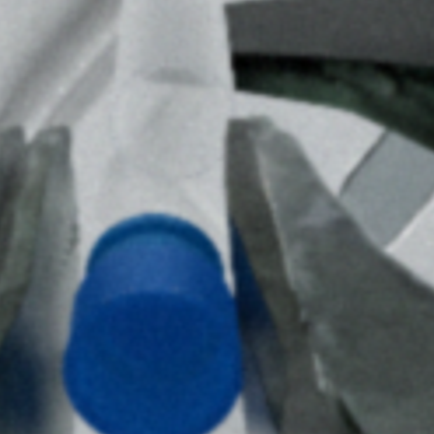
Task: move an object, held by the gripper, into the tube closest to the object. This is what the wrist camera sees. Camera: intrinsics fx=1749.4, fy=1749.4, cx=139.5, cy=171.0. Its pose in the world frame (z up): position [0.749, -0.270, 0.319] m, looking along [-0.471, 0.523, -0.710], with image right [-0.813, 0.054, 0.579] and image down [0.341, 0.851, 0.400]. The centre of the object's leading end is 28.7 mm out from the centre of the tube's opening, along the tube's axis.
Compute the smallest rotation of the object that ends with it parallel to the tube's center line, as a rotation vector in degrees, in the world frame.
[1, 0, -1]

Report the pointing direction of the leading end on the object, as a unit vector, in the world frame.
[-0.58, 0.15, -0.80]

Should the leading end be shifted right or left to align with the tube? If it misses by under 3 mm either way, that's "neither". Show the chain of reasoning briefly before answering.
Leading end at (154, 268), tube at (174, 122)
Gap along the axis ≈ 28.7 mm
Pushed straight in, it lands at (156, 142)
Its miss has a component of 17.4 px left
Scale that way ≈ 10.58 px/mm
Offset = 17.4 / 10.58 = 1.6 mm
Answer: neither

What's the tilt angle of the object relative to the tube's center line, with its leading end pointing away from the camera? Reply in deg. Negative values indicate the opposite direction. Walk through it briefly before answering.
Leading end at (154, 268)
10 mm back along its center line: (154, 327)
If it were straight, that would be at (154, 324)
The difference has a component of 3.4 px away from the camera
At about 12.13 px/mm, that's 3.4 / 12.13 = 0.3 mm
Its tail end leans asin(0.3 / 10) = 2° that way, so its leading end points toward the camera
Answer: -2

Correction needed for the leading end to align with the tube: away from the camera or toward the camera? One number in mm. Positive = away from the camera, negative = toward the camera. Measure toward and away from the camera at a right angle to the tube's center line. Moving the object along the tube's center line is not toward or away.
-2.0

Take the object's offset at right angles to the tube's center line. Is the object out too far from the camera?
Yes

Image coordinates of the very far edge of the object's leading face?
(155, 329)

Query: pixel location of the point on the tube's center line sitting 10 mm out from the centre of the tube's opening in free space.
(174, 160)

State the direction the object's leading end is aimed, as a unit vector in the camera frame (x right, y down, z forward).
[0.01, -0.39, 0.92]
